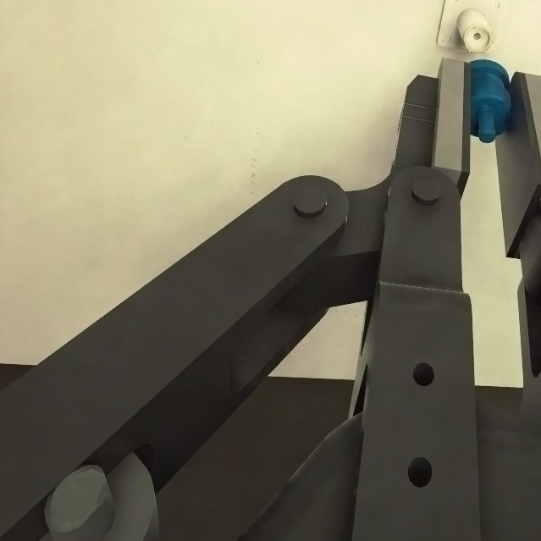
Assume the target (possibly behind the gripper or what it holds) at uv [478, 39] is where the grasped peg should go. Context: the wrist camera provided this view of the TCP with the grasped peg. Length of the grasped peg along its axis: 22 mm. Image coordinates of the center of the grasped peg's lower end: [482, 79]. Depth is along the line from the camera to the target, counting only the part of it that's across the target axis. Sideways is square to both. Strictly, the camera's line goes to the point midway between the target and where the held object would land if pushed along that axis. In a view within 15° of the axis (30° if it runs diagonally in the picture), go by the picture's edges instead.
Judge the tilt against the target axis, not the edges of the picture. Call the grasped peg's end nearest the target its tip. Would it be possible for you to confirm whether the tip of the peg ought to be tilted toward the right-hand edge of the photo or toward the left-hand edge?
It ought to be tilted toward the left-hand edge.
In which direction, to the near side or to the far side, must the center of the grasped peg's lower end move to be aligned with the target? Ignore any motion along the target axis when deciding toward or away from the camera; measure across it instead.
Near side
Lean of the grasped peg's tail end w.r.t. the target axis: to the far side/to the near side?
Far side
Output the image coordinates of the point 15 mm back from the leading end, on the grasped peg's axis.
[484, 118]
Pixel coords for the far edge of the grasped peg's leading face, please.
[492, 99]
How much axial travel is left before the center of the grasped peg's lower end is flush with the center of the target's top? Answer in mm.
4 mm
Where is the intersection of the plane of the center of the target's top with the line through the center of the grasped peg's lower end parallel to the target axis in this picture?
[479, 73]
